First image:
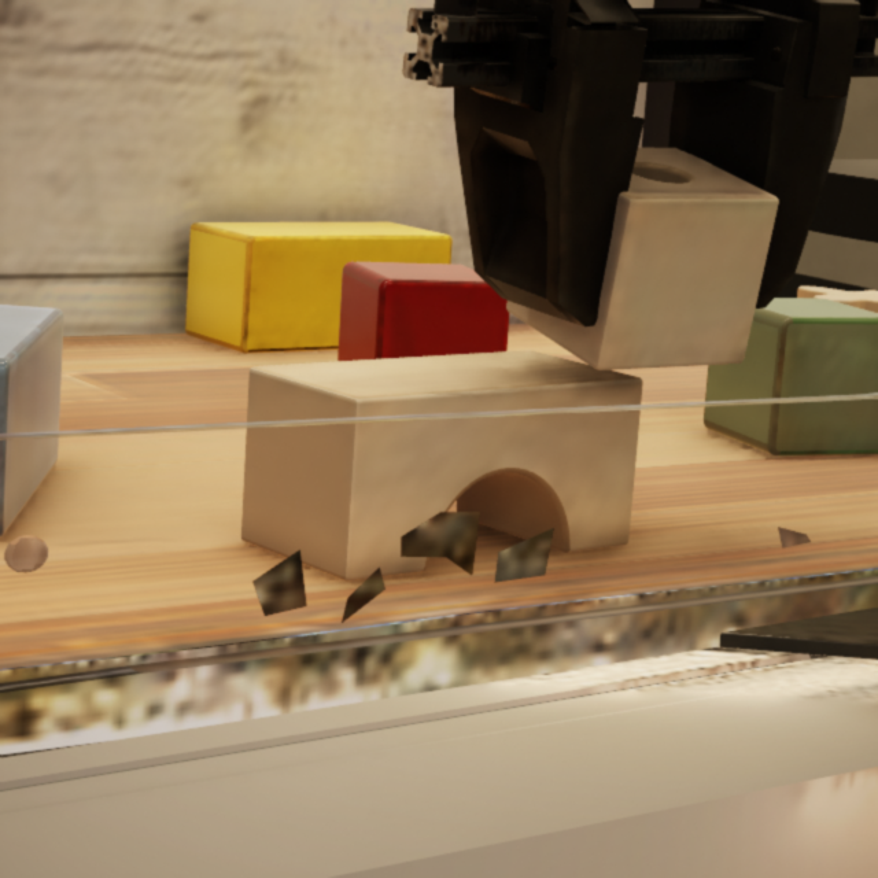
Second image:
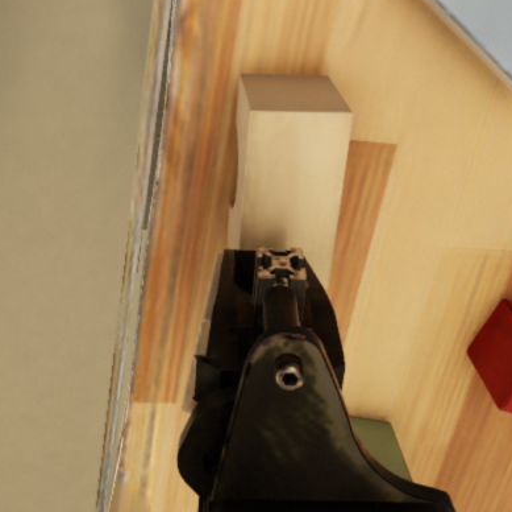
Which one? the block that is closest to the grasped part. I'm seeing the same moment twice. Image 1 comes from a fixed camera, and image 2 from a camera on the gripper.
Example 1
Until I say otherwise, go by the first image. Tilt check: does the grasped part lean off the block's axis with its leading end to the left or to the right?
Left

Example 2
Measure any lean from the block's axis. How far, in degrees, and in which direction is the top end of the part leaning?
5° to the right

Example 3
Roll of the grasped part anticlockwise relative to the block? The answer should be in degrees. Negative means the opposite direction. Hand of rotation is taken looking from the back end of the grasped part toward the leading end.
-8

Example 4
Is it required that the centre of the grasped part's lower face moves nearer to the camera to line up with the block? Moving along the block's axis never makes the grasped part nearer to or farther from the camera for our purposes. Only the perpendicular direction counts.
Yes

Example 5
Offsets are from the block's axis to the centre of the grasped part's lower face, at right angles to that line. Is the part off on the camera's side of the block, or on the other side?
the other side

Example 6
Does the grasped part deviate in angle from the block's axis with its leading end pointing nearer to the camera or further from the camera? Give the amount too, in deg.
Further, 10 deg

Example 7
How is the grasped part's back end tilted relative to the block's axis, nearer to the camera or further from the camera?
Nearer
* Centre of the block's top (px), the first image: (450, 371)
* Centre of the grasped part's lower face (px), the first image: (623, 337)
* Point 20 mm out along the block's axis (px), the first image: (459, 250)
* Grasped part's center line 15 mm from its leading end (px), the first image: (639, 252)
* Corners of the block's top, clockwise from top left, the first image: (245, 365), (530, 349), (647, 377), (357, 398)
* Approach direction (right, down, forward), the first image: [-0.07, 0.98, 0.19]
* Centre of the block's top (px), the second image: (292, 207)
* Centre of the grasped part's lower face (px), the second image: (254, 304)
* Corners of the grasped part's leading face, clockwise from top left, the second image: (217, 250), (315, 272), (290, 354), (197, 334)
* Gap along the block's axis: 6 mm
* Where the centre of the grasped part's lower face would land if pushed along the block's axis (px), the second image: (252, 290)
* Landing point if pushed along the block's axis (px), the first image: (620, 372)

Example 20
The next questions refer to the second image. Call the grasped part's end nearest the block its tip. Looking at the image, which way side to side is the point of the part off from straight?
Right

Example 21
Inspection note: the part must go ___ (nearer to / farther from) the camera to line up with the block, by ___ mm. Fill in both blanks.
Nearer to, 25 mm

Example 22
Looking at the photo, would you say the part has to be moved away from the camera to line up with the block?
No
